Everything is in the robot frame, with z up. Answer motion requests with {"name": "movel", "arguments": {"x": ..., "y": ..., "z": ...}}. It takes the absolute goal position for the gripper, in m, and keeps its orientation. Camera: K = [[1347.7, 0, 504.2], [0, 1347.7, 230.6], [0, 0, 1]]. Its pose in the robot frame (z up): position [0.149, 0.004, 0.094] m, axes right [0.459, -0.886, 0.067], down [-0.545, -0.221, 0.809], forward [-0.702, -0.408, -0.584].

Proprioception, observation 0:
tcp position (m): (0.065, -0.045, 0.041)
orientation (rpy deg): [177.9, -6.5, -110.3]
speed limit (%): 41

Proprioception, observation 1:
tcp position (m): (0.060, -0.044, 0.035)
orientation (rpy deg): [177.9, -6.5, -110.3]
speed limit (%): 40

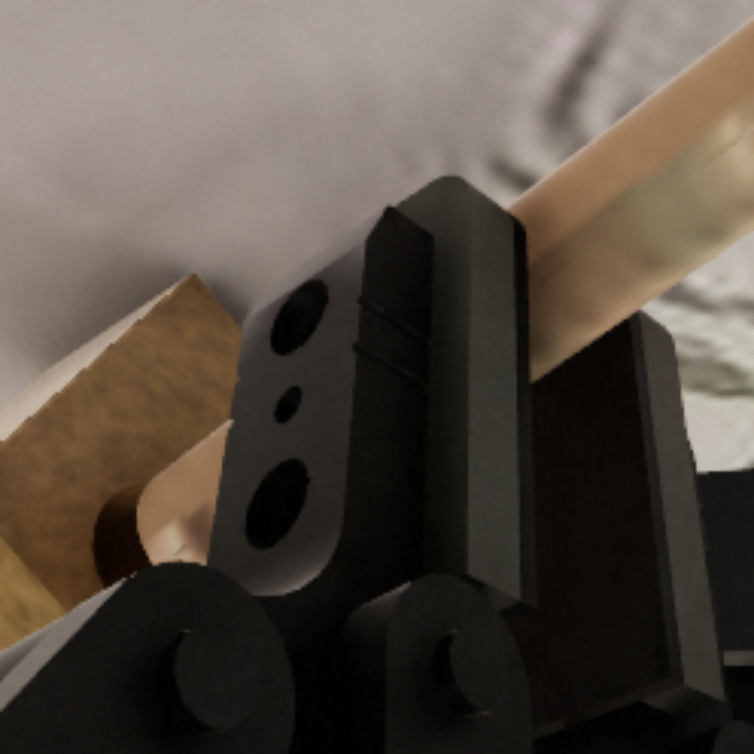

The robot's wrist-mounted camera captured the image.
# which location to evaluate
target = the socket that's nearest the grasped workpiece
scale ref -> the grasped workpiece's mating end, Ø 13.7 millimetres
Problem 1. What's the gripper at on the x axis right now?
0.060 m

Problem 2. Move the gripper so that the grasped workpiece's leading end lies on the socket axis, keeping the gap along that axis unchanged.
{"name": "movel", "arguments": {"x": 0.060, "y": -0.045, "z": 0.034}}

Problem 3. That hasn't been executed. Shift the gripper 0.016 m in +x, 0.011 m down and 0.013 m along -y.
{"name": "movel", "arguments": {"x": 0.076, "y": -0.057, "z": 0.024}}

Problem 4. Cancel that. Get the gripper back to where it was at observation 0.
{"name": "movel", "arguments": {"x": 0.065, "y": -0.045, "z": 0.041}}
